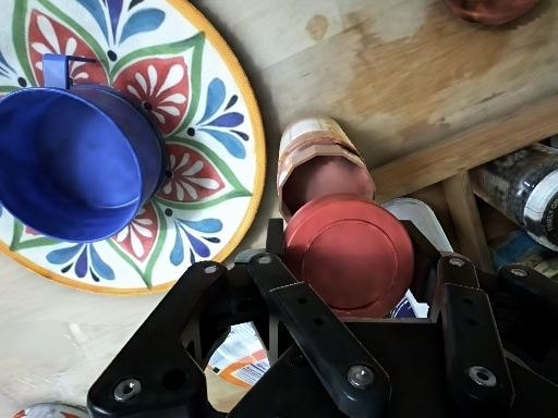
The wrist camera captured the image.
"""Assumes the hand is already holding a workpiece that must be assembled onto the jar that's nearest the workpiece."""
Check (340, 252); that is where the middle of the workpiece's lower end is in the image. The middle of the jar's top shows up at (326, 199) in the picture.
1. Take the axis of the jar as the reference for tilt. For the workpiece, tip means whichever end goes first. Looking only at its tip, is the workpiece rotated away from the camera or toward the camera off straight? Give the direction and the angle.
Away from the camera, 13°
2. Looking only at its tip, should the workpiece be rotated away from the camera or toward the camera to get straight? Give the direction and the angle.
Toward the camera, 13°
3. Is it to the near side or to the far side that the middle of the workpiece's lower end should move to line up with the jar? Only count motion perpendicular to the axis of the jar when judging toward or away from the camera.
Near side
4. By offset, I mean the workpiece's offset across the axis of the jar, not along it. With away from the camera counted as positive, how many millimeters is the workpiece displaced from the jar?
17.8 mm
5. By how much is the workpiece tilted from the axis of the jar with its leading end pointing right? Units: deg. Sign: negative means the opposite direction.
-5
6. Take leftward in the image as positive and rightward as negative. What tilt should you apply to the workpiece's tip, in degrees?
-5°
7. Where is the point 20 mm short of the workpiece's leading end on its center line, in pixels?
(349, 266)
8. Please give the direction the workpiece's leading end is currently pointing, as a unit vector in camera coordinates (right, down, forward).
[-0.01, -0.17, 0.99]
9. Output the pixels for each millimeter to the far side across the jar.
1.8
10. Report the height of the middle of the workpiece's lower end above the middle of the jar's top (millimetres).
22.6 mm
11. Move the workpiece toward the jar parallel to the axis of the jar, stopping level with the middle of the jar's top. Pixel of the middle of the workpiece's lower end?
(333, 229)
